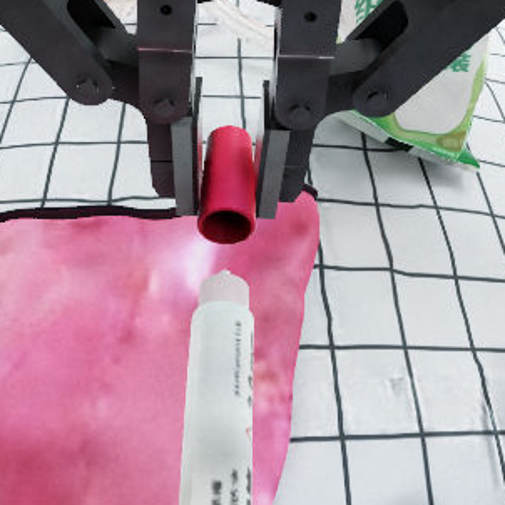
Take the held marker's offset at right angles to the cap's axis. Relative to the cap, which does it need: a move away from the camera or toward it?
away
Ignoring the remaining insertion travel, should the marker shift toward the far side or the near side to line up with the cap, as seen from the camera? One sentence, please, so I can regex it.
It should shift toward the far side.
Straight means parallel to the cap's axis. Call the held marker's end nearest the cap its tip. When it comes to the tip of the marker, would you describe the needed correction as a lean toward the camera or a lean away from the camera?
Toward
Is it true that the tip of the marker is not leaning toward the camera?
Yes
